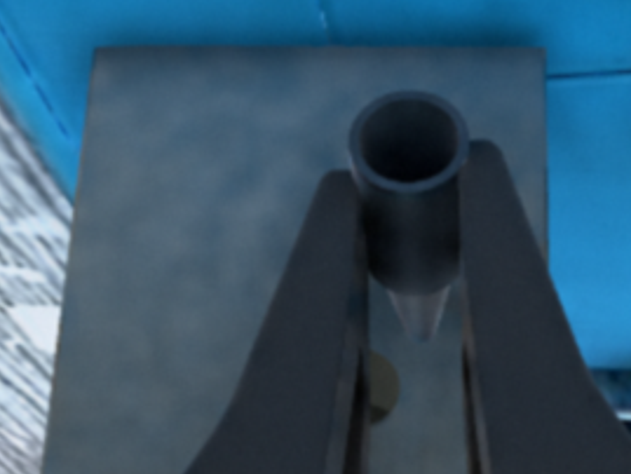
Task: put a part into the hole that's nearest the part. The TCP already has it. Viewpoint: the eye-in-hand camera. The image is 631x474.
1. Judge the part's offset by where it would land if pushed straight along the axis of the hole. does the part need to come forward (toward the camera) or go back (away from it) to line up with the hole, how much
forward, 3.5 mm
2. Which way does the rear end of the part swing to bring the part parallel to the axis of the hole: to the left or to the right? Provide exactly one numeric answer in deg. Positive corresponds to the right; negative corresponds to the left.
0
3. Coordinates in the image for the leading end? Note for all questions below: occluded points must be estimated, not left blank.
(421, 332)
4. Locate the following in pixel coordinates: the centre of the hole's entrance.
(354, 387)
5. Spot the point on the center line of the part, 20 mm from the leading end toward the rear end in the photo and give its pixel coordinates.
(417, 246)
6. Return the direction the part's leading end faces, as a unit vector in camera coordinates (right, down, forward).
[0.01, 0.43, 0.90]
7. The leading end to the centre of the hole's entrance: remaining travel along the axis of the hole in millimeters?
4.6 mm
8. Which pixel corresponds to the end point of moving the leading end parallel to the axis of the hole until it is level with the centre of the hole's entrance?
(422, 349)
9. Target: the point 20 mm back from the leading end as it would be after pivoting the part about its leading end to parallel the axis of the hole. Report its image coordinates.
(416, 245)
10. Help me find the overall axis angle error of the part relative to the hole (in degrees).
0
